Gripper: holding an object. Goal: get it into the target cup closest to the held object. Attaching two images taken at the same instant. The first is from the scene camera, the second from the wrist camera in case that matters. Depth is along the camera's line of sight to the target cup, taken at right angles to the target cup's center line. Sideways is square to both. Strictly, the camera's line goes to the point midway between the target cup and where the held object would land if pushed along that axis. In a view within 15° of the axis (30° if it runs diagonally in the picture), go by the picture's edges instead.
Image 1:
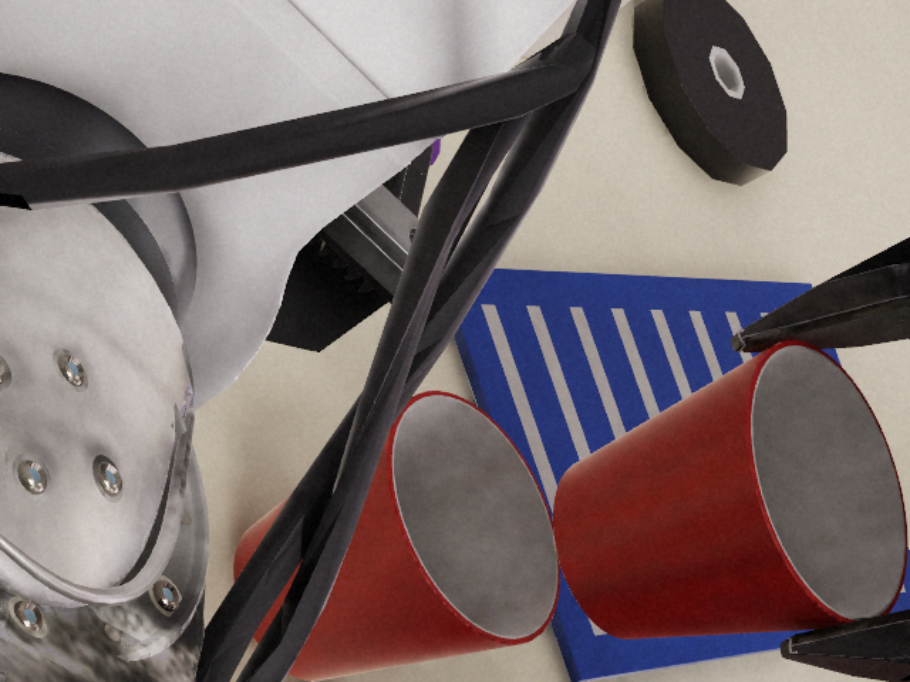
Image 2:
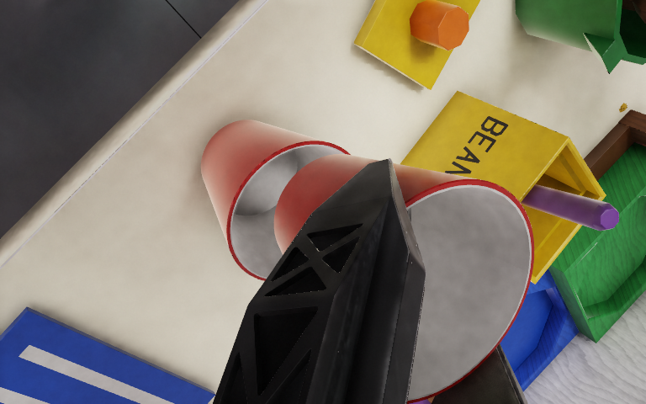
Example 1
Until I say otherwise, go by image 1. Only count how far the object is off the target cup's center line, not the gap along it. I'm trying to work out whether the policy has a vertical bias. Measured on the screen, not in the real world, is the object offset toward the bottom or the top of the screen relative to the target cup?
Bottom
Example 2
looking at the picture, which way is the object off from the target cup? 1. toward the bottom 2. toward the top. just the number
1
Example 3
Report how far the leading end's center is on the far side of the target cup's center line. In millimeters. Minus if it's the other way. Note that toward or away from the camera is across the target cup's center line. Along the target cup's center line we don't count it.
-10
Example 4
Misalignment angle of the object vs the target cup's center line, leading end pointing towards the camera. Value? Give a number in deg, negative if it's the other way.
-2.5
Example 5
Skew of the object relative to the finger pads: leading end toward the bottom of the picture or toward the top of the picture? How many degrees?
up, 1.0°
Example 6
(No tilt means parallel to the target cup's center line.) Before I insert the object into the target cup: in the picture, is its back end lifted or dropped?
Dropped
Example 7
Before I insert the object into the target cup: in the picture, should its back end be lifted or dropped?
Lifted
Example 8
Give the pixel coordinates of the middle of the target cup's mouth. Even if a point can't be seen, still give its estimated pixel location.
[477, 515]
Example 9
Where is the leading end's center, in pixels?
[607, 549]
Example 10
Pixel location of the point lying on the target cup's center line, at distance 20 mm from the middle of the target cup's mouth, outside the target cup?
[556, 479]
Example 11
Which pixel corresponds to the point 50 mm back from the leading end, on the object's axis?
[830, 481]
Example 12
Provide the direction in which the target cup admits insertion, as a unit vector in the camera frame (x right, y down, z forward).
[-0.77, 0.38, 0.52]
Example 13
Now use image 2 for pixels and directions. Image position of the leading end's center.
[330, 213]
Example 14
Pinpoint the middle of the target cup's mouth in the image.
[300, 215]
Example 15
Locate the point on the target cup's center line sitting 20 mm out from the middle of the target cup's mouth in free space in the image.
[330, 243]
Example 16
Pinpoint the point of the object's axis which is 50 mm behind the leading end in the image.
[441, 299]
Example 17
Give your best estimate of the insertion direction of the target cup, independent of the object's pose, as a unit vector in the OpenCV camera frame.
[-0.51, -0.43, 0.75]
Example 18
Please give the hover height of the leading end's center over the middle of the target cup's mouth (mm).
30 mm
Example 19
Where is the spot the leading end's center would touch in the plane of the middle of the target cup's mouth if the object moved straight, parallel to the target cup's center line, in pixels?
[283, 172]
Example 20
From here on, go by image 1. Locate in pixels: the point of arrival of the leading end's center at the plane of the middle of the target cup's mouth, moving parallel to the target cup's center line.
[487, 602]
